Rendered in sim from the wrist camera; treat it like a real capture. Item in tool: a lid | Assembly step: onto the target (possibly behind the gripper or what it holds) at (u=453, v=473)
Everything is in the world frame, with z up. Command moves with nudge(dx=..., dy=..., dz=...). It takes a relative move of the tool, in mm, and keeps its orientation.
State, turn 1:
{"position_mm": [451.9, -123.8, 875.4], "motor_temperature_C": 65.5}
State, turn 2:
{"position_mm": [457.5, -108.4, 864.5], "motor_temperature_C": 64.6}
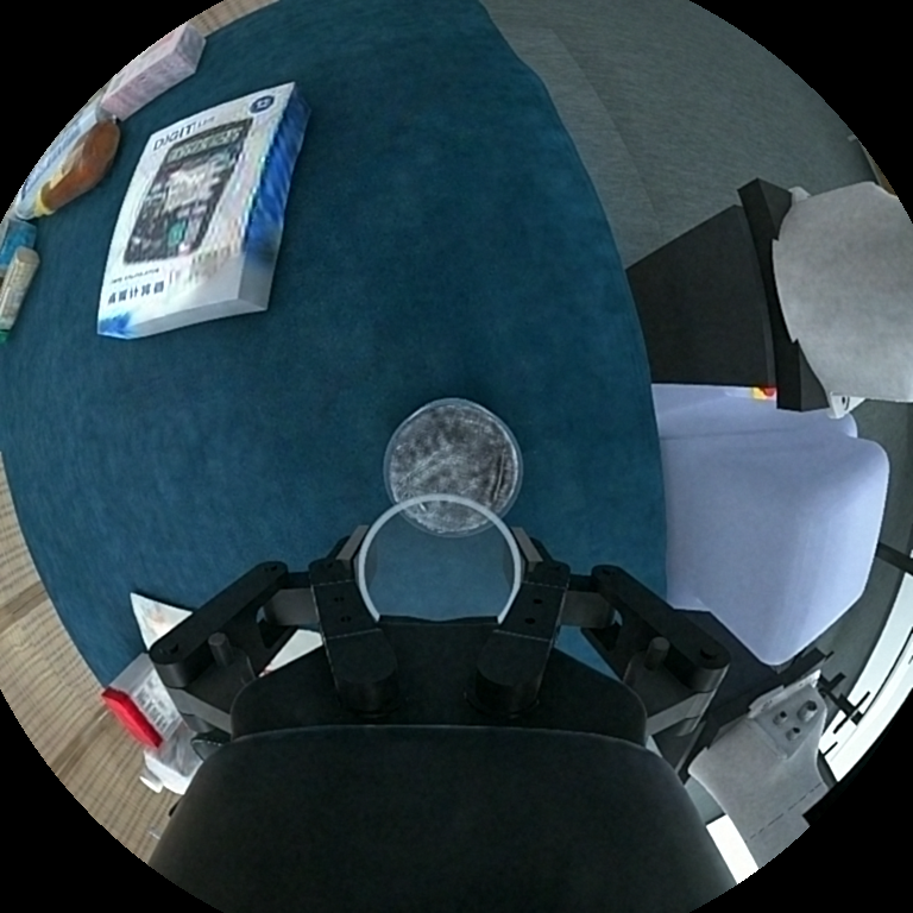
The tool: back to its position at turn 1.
nudge(dx=-5.6, dy=-15.4, dz=10.9)
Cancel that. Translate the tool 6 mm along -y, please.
nudge(dx=0.0, dy=-6.0, dz=0.0)
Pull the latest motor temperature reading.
64.6 C
